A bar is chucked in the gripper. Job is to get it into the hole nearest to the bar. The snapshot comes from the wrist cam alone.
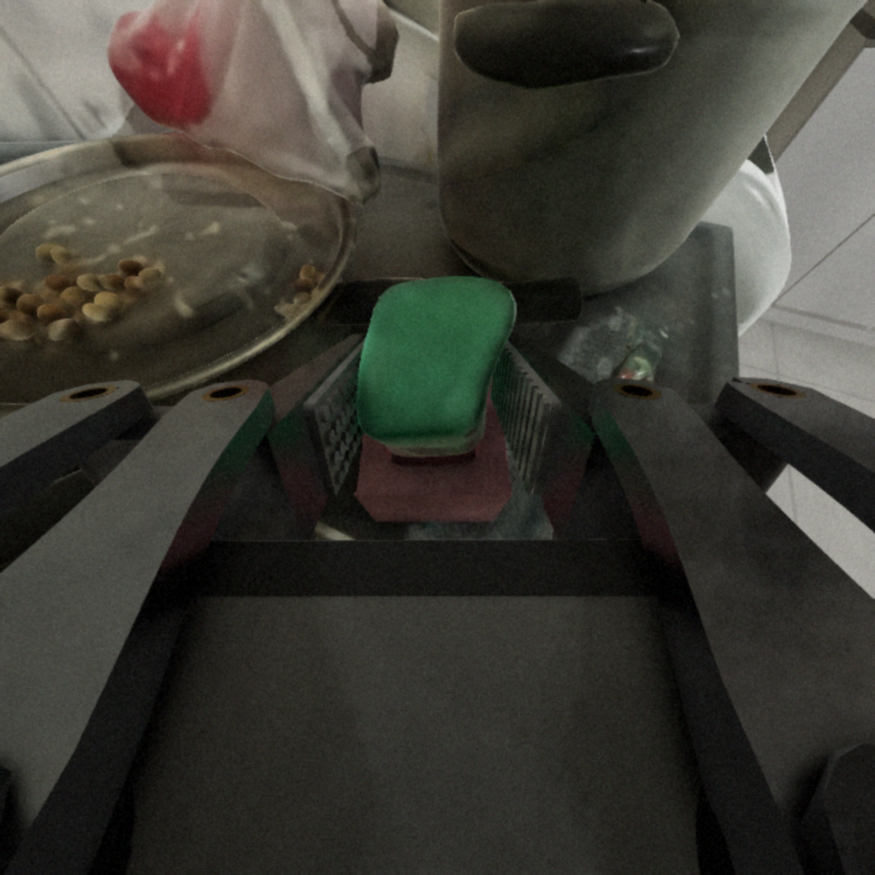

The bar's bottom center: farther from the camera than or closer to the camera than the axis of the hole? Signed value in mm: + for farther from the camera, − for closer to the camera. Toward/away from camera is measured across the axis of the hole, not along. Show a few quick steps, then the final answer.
Bottom at (434, 397), hole at (433, 414)
Gap along the axis ≈ 18.6 mm
Pushed straight in, it lands at (435, 422)
Its miss has a component of 7.8 px closer to the camera
Scale that way ≈ 1.88 px/mm
Offset = 7.8 / 1.88 = 4.1 mm
Answer: -4.1
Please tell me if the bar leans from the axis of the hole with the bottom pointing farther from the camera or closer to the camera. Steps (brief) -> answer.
Bottom at (434, 397)
30 mm back along its center line: (433, 373)
If it were straight, that would be at (433, 337)
The difference has a component of 30.2 px closer to the camera
At about 2.51 px/mm, that's 30.2 / 2.51 = 12.0 mm
Its tail end leans asin(12.0 / 30) = 24° that way, so its bottom points farther from the camera
Answer: Farther
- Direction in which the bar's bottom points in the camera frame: [0.00, 0.09, 1.00]
